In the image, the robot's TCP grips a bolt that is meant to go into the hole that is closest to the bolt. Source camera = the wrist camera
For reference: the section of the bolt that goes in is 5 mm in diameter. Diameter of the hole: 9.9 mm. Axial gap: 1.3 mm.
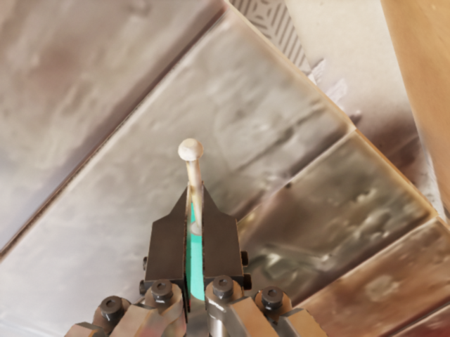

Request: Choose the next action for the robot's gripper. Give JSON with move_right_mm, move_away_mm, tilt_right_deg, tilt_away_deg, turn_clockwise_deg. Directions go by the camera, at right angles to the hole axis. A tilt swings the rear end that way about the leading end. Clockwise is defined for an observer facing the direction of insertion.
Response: {"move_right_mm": -0.3, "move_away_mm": 0.1, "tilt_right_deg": 0, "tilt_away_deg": 15, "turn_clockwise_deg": 0}
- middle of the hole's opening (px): (201, 227)
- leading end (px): (201, 225)
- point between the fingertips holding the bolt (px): (196, 182)
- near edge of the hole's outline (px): (202, 234)
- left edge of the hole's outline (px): (190, 228)
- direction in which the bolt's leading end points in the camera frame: [0.04, 0.66, 0.75]
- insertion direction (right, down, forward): [0.07, 0.83, 0.55]
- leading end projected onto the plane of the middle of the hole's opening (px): (201, 227)
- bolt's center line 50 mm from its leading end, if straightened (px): (188, 131)
